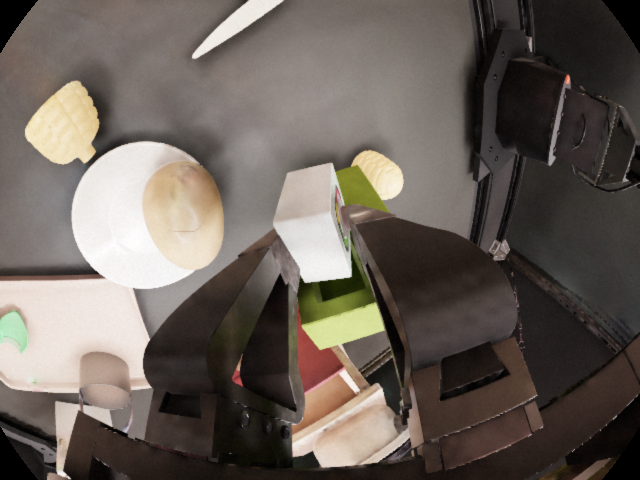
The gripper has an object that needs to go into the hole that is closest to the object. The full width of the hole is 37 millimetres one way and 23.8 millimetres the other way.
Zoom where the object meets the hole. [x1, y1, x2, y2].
[230, 120, 440, 330]
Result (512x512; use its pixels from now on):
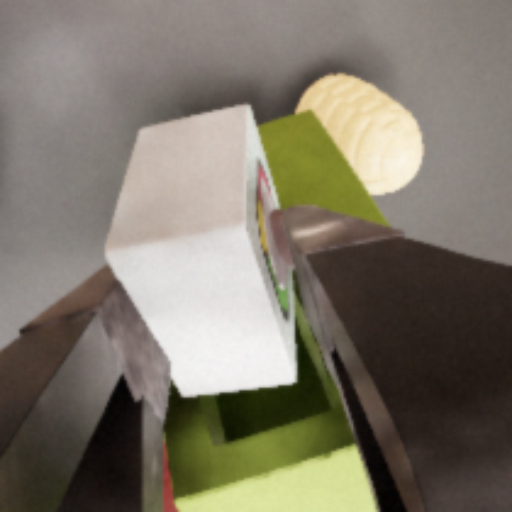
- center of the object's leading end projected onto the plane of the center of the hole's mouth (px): x=246, y=331
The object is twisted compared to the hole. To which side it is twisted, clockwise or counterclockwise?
Clockwise
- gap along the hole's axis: 3.5 mm
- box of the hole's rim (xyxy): [180, 269, 340, 448]
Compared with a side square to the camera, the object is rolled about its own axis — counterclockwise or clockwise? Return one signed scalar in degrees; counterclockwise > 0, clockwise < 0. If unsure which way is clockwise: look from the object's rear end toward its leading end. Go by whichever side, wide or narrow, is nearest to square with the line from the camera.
-17
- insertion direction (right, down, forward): [0.26, 0.68, 0.69]
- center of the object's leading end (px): x=242, y=319
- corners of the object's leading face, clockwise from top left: x=198, y=266, x=292, y=250, x=297, y=386, x=183, y=400
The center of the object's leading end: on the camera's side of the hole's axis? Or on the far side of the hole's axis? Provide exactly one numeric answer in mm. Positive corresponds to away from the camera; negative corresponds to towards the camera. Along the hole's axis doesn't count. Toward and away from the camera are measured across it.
+5.4
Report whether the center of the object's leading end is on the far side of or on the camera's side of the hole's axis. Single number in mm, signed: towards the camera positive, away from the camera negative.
-5.4
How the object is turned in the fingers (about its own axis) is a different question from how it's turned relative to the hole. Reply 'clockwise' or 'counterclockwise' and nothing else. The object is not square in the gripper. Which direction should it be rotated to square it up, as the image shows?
counterclockwise
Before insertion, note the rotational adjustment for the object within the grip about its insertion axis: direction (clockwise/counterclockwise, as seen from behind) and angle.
Counterclockwise, 7°
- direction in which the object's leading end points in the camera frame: [0.28, 0.68, 0.68]
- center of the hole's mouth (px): x=252, y=350
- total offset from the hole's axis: 5.4 mm
